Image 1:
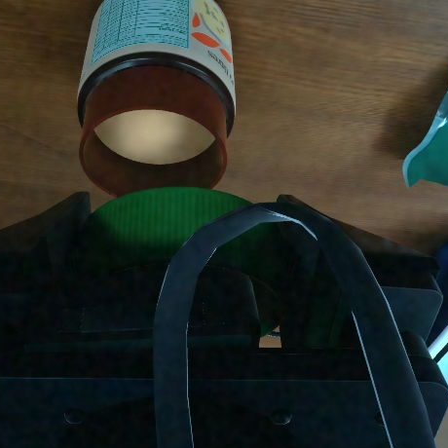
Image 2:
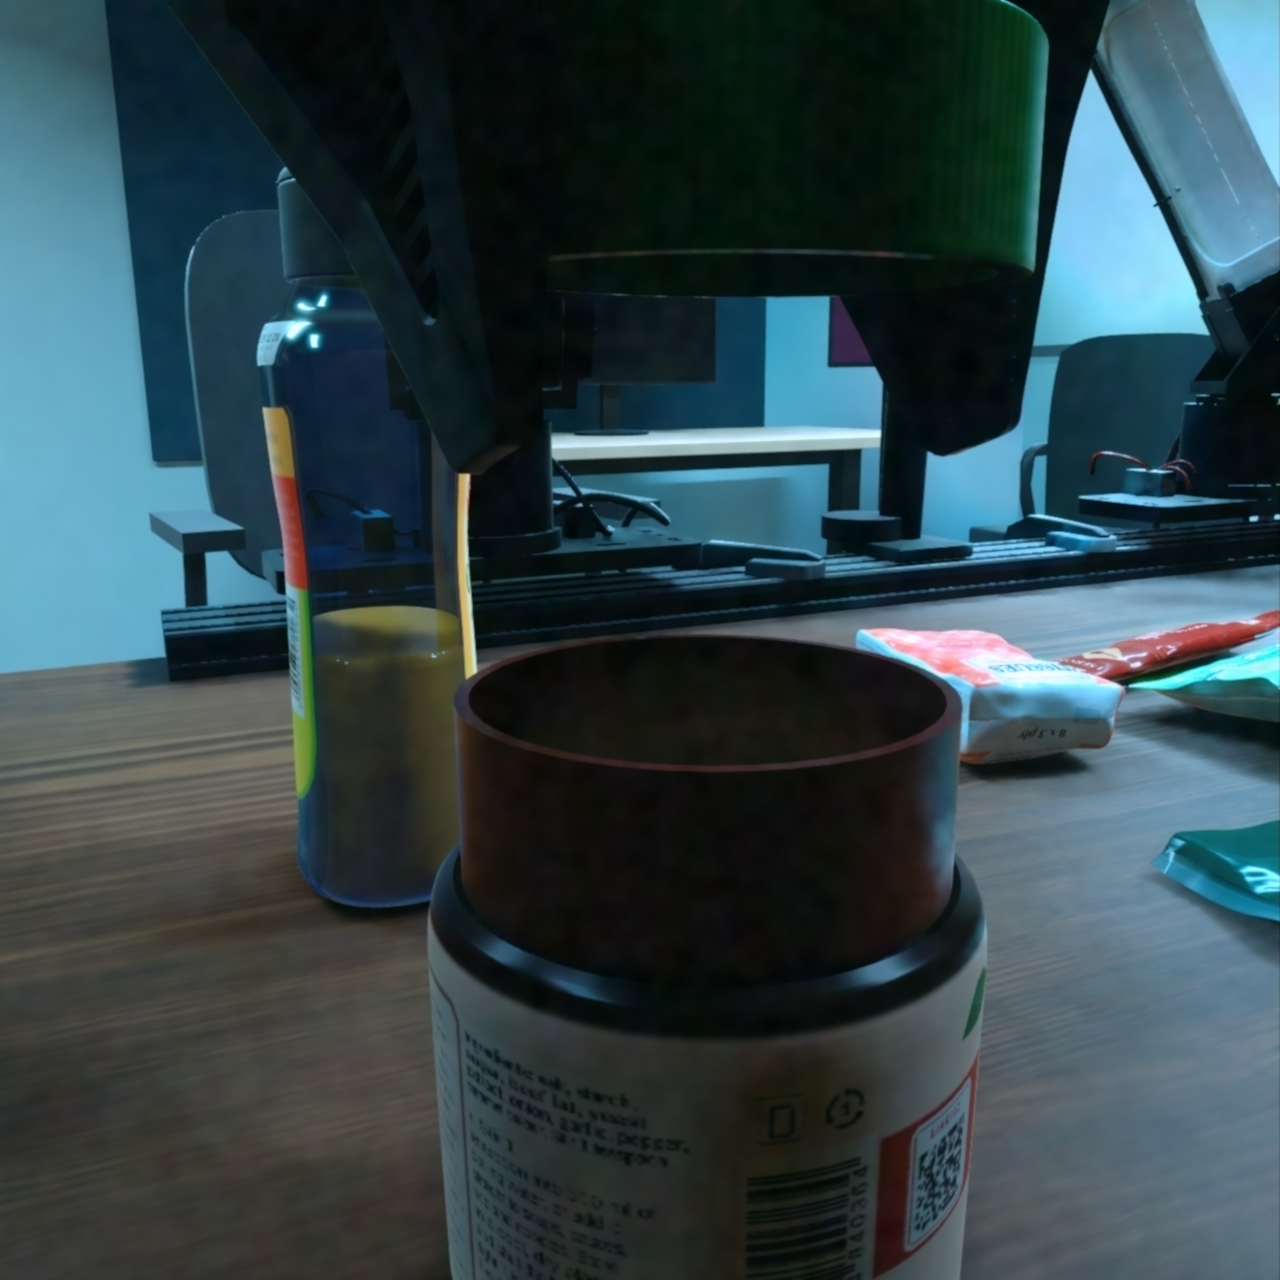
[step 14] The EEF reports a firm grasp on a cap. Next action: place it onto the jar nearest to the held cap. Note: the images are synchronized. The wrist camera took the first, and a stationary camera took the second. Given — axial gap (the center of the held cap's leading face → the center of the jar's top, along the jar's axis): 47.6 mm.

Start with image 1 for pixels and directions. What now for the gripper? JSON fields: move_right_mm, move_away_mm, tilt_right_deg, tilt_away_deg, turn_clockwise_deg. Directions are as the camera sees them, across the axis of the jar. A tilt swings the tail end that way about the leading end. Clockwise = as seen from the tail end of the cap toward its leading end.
{"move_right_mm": -11.6, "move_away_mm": 10.8, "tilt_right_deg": -1, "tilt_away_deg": -1, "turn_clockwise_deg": 0}
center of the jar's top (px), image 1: (153, 161)
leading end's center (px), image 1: (180, 248)
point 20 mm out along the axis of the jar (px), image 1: (150, 201)
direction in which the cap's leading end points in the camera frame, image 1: [0.02, -0.84, 0.55]
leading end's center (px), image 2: (741, 279)
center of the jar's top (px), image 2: (704, 687)
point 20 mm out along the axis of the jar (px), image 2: (704, 519)
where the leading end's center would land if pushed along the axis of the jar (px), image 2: (737, 657)
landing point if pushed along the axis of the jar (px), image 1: (183, 144)

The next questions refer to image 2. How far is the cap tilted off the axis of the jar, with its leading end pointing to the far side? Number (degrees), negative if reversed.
0.5

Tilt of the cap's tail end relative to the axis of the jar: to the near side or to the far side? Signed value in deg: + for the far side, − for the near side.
-0.5
